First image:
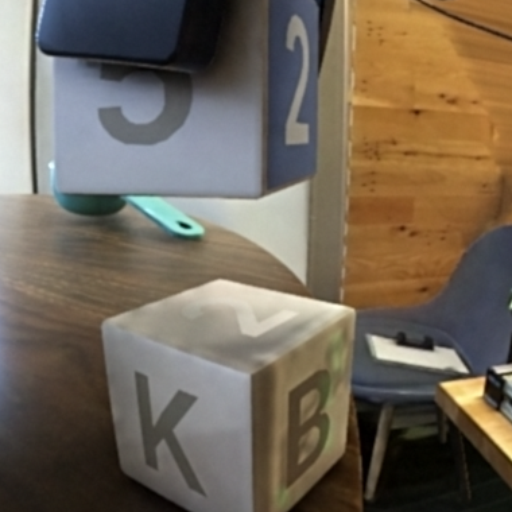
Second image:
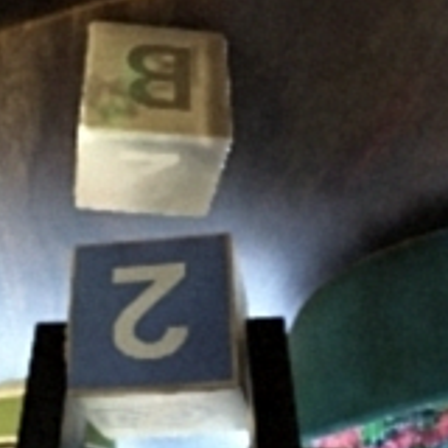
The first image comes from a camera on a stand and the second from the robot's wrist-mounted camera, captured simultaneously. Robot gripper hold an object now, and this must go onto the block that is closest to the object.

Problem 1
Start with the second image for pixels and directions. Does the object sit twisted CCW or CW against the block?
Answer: It sits twisted 18° CCW.
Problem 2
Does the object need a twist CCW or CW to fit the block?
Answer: It needs an 18° twist CW.
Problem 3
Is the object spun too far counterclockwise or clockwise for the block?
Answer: Counterclockwise
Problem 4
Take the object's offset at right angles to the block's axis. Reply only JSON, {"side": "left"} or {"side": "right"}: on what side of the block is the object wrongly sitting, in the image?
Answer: {"side": "right"}
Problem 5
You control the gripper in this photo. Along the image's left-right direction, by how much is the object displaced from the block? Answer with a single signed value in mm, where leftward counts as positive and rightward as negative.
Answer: -3.3 mm
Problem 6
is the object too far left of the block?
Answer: no
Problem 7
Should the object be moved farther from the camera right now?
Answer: No
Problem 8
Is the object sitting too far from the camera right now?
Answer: Yes
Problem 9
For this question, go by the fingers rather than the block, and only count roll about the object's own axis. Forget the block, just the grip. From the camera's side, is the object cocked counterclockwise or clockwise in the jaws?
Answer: counterclockwise
